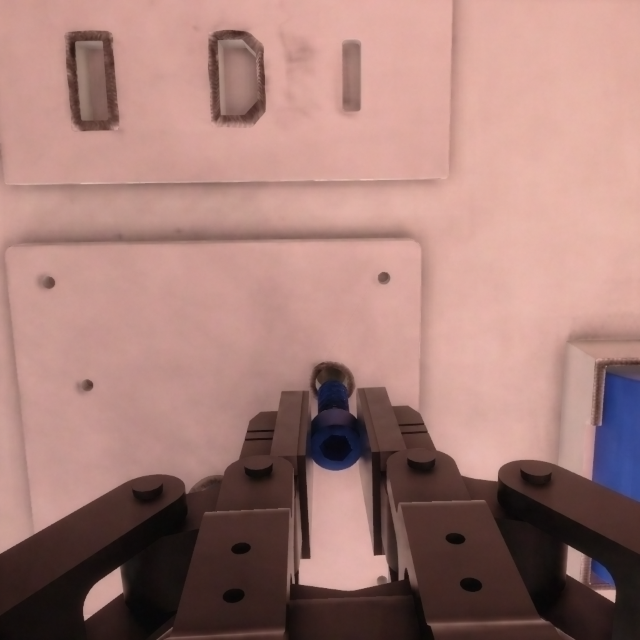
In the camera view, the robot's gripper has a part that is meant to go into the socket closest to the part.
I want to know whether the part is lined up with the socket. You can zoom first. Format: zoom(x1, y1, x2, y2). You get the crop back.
zoom(270, 340, 400, 470)
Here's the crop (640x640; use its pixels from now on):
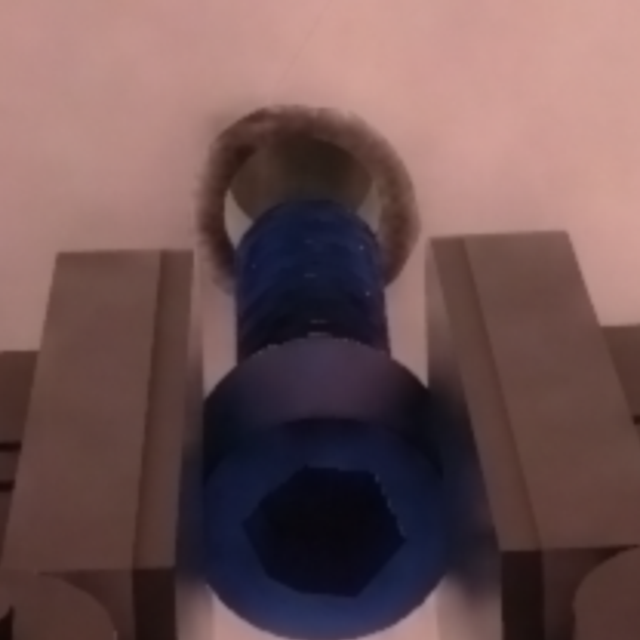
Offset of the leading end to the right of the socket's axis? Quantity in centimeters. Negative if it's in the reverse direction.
+0.01
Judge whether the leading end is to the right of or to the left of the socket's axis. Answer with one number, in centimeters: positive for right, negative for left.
+0.01
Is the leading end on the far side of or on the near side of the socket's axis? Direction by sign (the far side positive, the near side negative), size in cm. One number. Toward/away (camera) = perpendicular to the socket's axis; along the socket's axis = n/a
+0.20
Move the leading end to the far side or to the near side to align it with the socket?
near side
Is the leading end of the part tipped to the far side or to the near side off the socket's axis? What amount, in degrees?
near side, 10°
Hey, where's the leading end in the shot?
(307, 260)
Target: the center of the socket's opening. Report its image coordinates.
(302, 213)
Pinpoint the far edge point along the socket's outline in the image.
(307, 288)
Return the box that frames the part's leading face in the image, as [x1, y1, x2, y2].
[233, 194, 380, 325]
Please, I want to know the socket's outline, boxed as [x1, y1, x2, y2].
[225, 136, 381, 288]
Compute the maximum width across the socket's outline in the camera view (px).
157 px
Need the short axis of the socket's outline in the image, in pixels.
151 px
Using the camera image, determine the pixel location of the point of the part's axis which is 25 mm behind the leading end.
(322, 499)
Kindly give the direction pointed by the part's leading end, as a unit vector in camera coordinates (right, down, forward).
[-0.01, -0.35, 0.93]
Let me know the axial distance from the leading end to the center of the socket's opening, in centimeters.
0.26 cm
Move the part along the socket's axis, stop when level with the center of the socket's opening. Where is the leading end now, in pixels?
(306, 246)
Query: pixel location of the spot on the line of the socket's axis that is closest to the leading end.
(303, 226)
